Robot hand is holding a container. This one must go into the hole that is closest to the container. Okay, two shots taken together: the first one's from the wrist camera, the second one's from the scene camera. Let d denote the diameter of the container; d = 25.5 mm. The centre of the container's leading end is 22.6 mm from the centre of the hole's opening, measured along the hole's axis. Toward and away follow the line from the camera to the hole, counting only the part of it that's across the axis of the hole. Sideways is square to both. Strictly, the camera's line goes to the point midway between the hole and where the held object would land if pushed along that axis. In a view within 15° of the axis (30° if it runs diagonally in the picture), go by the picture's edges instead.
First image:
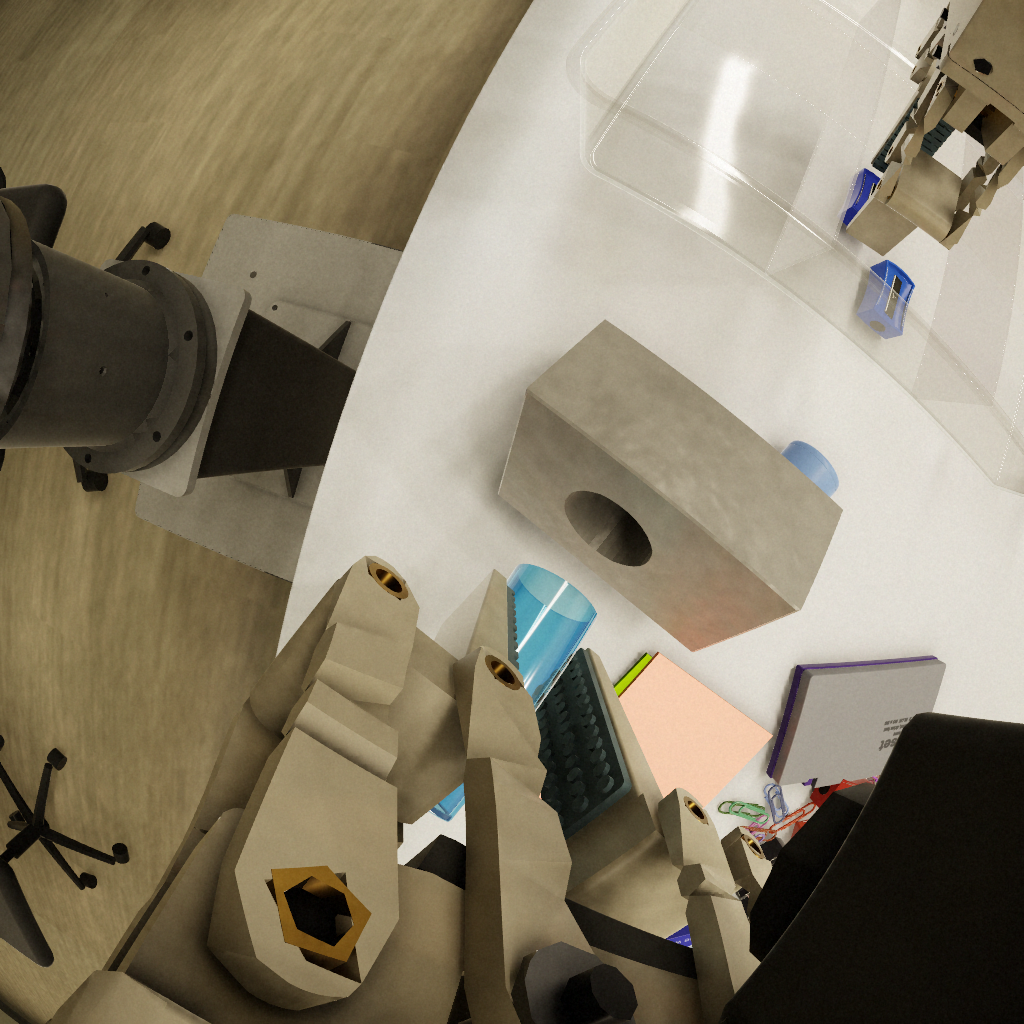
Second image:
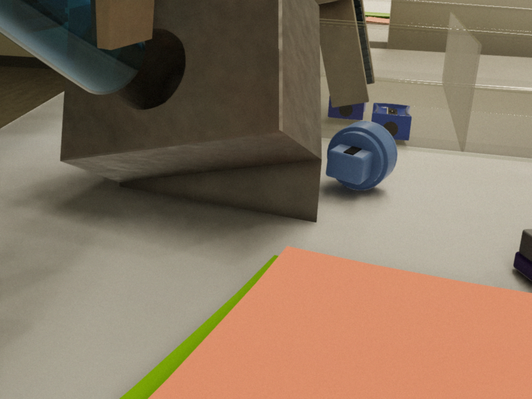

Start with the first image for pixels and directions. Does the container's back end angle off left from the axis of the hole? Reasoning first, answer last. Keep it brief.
Leading end at [555, 595]
10 mm back along its center line: [534, 625]
If it were straight, that would be at [531, 623]
The difference has a component of 3.4 px right
At about 3.88 px/mm, that's 3.4 / 3.88 = 0.9 mm
Its back end leans asin(0.9 / 10) = 5° that way, so its leading end points left
So: No
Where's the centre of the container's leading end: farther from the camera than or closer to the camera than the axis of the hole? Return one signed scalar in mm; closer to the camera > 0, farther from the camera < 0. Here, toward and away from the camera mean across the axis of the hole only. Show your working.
The first image: leading end at [555, 595], hole at [606, 530]
The second image: leading end at [107, 54], hole at [148, 68]
Let g be the gap along the axis, d the offset away from the first image's camera, and s the offset to the right in the first image
s ≈ 0.1 mm
In the first image it looks 21.7 mm out along the axis: 0.88 g + 0.48 d = 21.7
In the second image it looks 12.5 mm out along the axis: 0.64 g - 0.46 d - 0.62 s = 12.5
Solving: g = 22.5 mm, d = 4.0 mm
So: -4.0
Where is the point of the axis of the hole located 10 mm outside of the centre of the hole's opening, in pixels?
[586, 556]
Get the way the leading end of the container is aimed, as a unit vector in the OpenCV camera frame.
[0.56, -0.72, 0.41]
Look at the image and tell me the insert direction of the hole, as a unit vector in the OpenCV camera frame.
[0.63, -0.67, 0.40]
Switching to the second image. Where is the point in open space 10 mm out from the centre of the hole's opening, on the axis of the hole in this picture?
[131, 57]
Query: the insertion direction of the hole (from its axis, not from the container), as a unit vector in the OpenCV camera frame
[0.40, 0.19, 0.89]
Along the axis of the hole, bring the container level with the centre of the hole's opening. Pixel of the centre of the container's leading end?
[148, 79]
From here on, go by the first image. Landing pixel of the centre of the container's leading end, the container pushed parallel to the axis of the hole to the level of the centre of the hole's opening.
[603, 535]
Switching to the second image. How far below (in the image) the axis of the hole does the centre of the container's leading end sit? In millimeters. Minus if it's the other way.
3.1
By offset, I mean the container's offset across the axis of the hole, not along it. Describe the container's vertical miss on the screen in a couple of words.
Too far down
